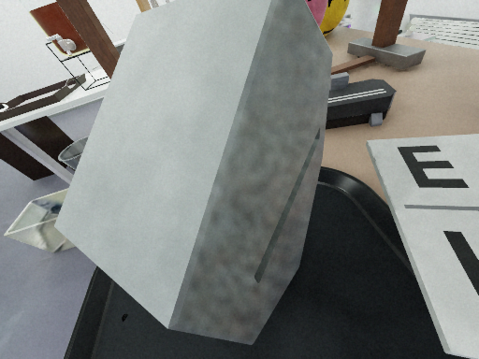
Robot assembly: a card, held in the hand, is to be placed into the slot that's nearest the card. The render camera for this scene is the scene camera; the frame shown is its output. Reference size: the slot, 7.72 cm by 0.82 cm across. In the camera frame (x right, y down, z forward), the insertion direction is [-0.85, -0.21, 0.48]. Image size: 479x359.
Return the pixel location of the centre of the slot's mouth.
(296, 188)
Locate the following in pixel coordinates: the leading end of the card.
(391, 208)
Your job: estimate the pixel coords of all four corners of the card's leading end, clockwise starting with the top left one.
(367, 140), (451, 350), (443, 351), (365, 145)
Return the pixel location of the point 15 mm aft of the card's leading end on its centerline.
(449, 210)
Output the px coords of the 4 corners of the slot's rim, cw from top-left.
(320, 126), (319, 139), (258, 284), (254, 277)
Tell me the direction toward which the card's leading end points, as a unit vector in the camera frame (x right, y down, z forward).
[-0.95, 0.00, 0.30]
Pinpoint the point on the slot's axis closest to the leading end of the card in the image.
(391, 210)
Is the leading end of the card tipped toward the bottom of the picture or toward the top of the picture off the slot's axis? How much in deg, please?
down, 13.2°
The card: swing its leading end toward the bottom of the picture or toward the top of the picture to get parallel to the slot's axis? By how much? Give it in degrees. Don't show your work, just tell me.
up, 13.2°
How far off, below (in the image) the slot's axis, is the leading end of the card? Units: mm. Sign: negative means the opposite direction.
-0.6
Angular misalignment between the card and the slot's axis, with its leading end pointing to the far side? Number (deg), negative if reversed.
-11.7
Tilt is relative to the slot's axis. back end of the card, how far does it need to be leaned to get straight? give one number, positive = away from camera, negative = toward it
-11.7°
